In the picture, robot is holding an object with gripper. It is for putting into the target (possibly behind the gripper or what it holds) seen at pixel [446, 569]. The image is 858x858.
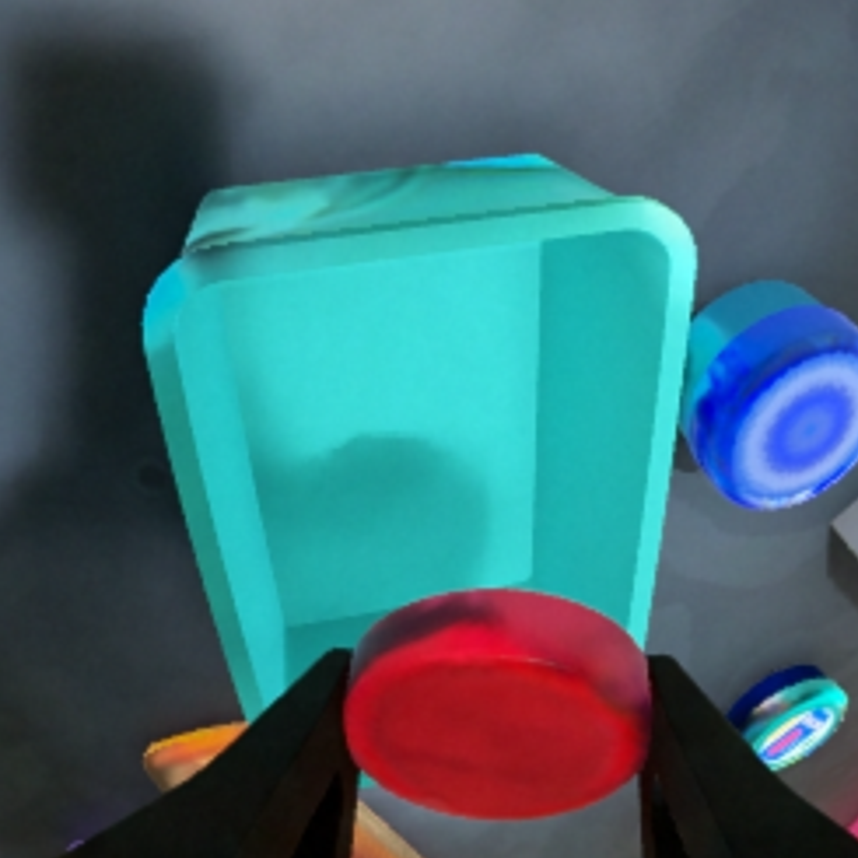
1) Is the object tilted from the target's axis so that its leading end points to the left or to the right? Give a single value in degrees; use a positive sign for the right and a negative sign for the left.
18
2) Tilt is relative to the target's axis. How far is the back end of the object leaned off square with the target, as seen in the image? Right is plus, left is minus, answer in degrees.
-18°
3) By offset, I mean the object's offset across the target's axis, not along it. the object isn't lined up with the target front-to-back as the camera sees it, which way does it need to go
back, away from the camera
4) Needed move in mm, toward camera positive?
-6 mm
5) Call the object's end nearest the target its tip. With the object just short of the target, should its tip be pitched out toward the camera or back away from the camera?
Out toward the camera
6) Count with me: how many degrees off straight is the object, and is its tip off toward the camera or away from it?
4 degrees, away from the camera.
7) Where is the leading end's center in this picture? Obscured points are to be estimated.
(499, 683)
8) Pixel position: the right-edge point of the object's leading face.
(648, 663)
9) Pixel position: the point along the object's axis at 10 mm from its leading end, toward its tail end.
(497, 752)
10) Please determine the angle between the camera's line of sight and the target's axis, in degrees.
47°
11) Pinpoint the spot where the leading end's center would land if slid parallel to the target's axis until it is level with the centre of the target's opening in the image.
(441, 538)
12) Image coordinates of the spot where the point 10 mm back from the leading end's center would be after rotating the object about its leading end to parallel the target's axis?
(526, 749)
